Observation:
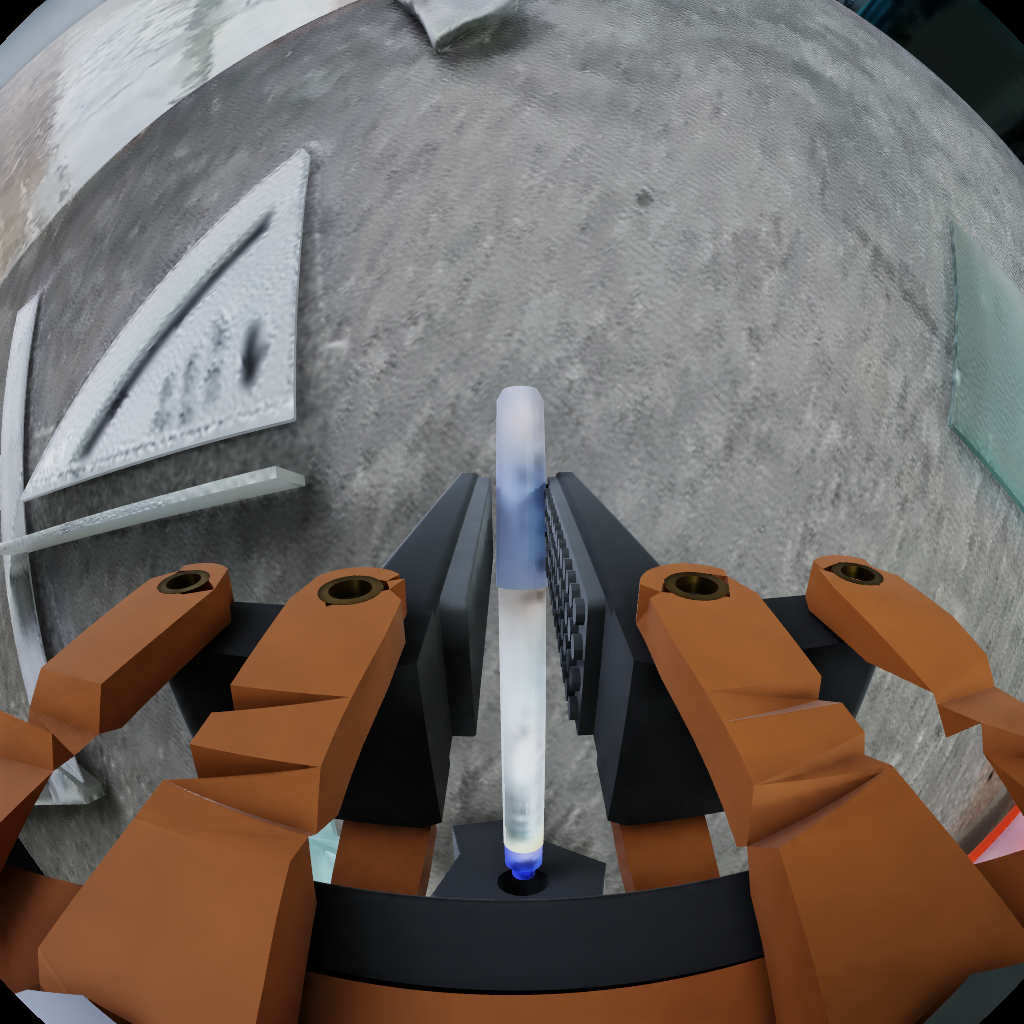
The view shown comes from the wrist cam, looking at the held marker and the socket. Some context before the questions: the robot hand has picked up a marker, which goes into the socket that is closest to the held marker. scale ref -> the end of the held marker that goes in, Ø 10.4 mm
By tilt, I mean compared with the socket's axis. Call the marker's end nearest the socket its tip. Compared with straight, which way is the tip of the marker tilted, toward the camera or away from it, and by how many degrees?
Away from the camera, 9°
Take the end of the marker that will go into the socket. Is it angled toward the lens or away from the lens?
Away from the lens
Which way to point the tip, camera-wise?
Toward the camera.
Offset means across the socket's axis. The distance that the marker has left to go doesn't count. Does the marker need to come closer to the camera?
Yes.
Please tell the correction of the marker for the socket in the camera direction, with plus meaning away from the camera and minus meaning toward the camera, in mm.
-2.5 mm
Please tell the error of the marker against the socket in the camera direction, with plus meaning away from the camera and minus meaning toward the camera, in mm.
+2.5 mm
